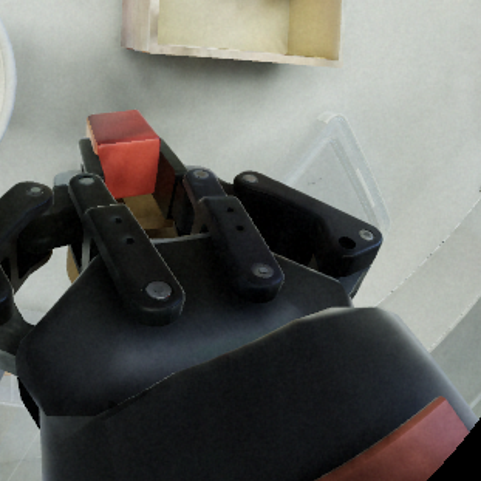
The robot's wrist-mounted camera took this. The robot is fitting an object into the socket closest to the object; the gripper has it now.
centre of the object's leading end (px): [119, 179]
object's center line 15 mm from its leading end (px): [120, 150]
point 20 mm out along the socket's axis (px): [165, 166]
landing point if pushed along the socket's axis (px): [117, 201]
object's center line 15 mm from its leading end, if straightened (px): [122, 149]
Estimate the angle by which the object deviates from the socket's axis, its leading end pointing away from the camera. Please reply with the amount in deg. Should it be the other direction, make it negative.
8
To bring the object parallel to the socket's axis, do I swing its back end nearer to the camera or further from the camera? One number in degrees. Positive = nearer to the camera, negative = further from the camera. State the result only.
-8
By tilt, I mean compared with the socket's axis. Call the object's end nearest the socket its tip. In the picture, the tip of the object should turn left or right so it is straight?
left
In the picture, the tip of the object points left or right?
right
